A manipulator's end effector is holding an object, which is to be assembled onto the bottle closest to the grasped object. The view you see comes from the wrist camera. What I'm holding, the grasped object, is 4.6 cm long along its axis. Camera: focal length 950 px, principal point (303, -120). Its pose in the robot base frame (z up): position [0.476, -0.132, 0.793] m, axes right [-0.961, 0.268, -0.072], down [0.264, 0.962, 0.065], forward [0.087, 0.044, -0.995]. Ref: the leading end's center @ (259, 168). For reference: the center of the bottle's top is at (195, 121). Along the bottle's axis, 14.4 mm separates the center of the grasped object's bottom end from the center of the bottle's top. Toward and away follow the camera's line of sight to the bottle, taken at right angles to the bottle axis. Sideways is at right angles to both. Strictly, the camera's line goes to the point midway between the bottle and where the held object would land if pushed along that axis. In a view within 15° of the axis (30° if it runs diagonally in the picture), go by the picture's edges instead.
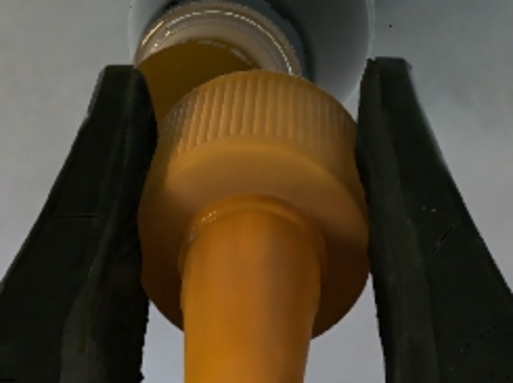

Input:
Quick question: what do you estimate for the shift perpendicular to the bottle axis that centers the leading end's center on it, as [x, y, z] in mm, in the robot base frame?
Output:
[11.0, -5.0, 0.0]
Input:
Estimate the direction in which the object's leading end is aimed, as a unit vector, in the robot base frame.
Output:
[0.02, -0.20, -0.98]
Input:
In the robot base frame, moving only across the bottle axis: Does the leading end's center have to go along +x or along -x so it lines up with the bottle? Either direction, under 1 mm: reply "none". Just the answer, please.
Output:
+x
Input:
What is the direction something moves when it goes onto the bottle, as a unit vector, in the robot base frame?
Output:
[0.00, 0.00, -1.00]
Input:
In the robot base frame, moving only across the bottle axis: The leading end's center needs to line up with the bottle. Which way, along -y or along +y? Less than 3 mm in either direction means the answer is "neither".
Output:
-y
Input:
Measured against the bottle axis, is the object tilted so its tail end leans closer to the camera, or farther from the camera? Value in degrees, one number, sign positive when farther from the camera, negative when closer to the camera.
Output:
8
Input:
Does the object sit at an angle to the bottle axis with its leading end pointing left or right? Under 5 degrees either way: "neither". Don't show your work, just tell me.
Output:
Left
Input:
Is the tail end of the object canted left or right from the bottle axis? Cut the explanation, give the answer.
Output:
Right
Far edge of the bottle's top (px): (163, 192)
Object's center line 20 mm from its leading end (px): (253, 257)
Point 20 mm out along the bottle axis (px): (168, 167)
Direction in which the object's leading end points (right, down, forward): [0.00, -0.25, 0.97]
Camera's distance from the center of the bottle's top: 15.5 cm
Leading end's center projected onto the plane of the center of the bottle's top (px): (270, 134)
